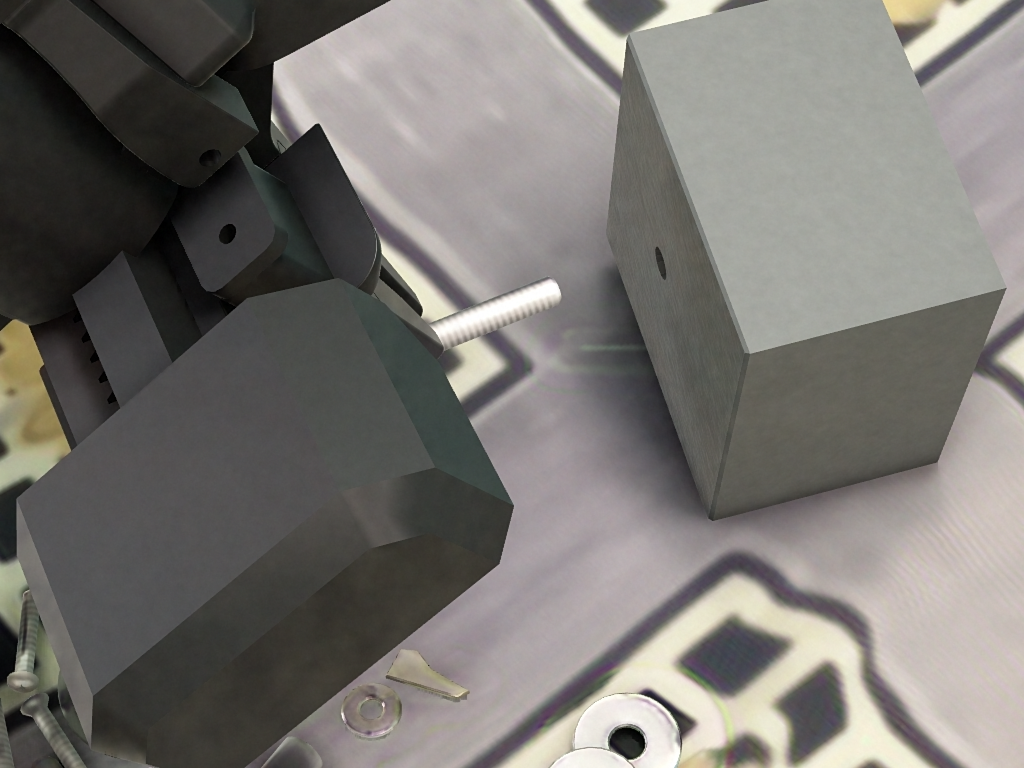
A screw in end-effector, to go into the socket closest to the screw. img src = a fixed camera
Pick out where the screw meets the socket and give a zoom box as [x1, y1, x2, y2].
[380, 100, 730, 450]
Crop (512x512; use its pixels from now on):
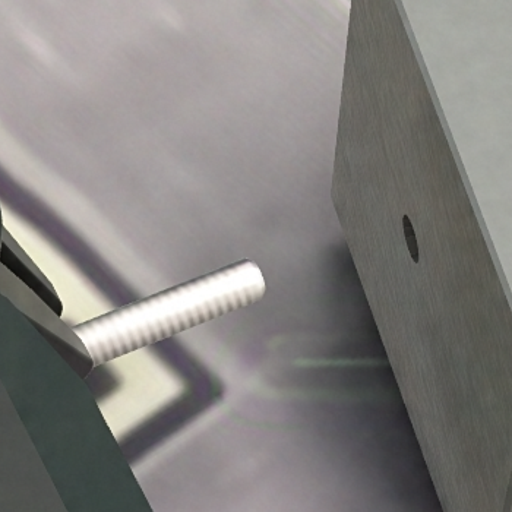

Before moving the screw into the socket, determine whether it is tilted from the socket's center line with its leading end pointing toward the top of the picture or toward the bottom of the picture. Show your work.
Leading end at (258, 276)
20 mm back along its center line: (106, 337)
If it were straight, that would be at (98, 316)
The difference has a component of 22.2 px toward the bottom of the picture
At about 8.36 px/mm, that's 22.2 / 8.36 = 2.7 mm
Its back end leans asin(2.7 / 20) = 8° that way, so its leading end points toward the top of the picture
Final answer: Up

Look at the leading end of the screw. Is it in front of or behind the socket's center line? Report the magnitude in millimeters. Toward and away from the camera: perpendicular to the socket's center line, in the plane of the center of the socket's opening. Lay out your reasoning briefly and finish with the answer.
Leading end at (258, 276), socket at (410, 238)
Gap along the axis ≈ 18.5 mm
Pushed straight in, it lands at (404, 239)
Its miss has a component of 6.3 px away from the viewer
Scale that way ≈ 1.74 px/mm
Offset = 6.3 / 1.74 = 3.6 mm
Final answer: Behind, 3.6 mm
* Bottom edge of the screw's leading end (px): (266, 297)
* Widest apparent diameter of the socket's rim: 51 px
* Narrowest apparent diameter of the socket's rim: 11 px
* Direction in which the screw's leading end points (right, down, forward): [0.91, -0.37, 0.17]
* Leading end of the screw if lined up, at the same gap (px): (263, 275)
